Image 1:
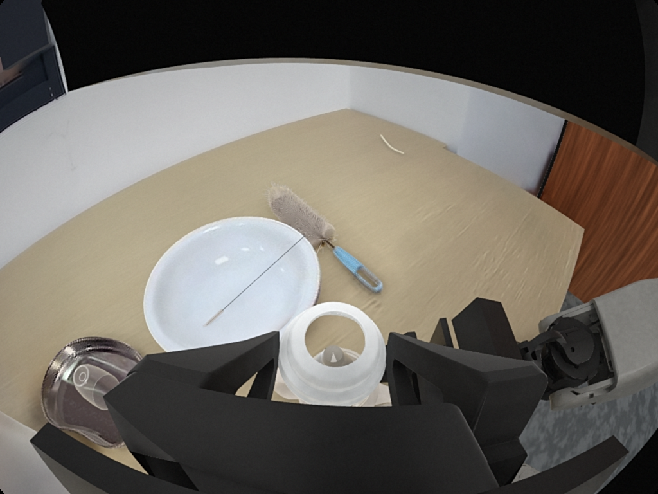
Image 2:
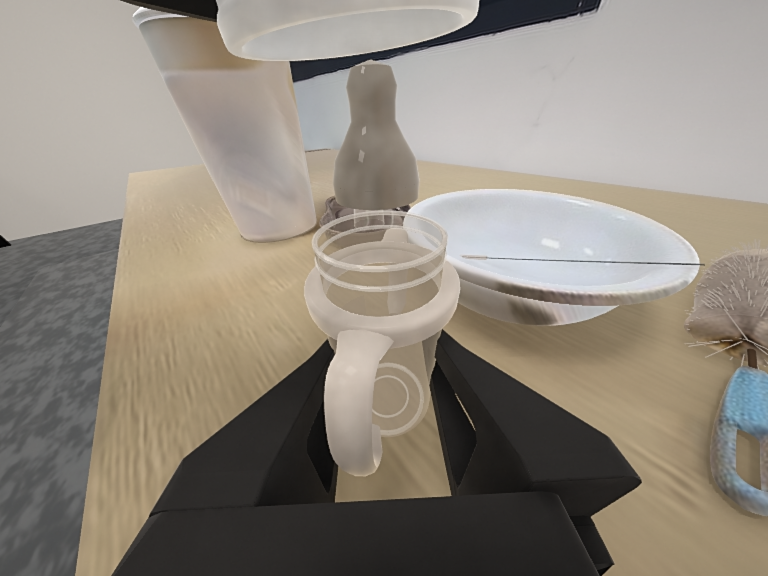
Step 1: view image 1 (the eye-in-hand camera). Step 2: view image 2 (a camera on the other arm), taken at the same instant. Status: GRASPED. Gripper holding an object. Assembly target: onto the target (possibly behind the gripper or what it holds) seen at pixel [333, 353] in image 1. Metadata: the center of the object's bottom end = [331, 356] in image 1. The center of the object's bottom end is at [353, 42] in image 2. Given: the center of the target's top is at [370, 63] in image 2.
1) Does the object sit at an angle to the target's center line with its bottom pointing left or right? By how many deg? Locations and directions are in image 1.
4.1° left
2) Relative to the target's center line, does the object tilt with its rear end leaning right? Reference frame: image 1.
yes
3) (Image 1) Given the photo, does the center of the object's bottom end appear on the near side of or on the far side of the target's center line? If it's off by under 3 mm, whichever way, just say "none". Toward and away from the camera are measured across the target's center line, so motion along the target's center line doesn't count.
near side
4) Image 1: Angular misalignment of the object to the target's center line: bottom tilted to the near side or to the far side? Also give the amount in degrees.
4.5° to the far side
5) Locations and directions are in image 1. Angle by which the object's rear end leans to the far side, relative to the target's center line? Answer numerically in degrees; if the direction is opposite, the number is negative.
-4.5
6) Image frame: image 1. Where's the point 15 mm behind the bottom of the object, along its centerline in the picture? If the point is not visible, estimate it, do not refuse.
[334, 345]
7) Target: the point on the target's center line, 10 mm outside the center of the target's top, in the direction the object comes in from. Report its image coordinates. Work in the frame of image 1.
[333, 344]
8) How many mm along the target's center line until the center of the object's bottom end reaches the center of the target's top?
4 mm
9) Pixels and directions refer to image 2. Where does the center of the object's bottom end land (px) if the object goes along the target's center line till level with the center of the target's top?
[354, 65]
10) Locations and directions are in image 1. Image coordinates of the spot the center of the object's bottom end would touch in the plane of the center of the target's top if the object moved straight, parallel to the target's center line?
[332, 359]
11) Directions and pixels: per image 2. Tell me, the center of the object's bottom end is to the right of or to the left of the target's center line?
left
